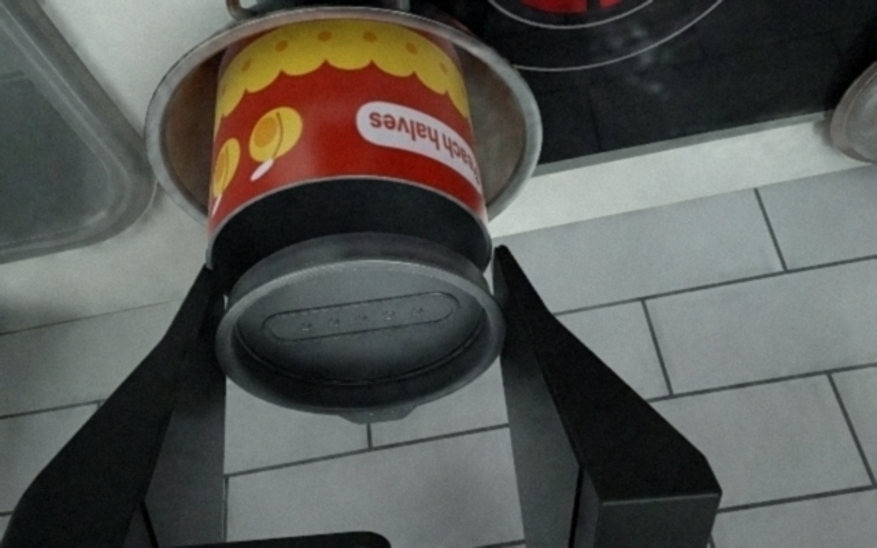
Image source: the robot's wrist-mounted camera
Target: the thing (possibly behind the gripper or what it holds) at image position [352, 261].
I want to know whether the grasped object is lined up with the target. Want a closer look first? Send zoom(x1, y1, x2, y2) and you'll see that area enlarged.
zoom(120, 88, 580, 548)
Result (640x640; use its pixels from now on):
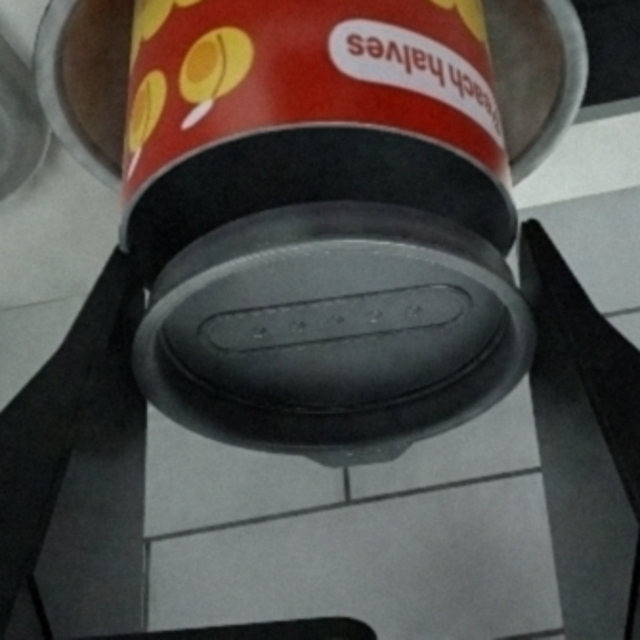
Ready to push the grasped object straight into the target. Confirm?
Not yet. Swing the grasped object's tail end 5° farther from the camera, pivoting on its leading end. Move the grasped object 1 mm left and 8 mm closer to the camera. Then guide it straight in.
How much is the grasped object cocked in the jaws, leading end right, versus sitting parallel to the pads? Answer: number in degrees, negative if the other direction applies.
0
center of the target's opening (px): (322, 241)
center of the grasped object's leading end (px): (335, 313)
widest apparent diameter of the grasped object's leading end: 371 px
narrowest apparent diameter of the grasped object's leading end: 206 px
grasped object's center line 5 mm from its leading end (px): (336, 338)
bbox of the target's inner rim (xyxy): [127, 124, 508, 331]
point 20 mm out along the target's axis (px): (329, 349)
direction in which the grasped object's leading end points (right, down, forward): [-0.10, -0.80, 0.59]
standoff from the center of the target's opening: 9 mm
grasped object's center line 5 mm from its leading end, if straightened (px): (337, 339)
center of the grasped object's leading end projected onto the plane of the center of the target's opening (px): (332, 267)
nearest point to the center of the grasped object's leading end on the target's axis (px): (325, 288)
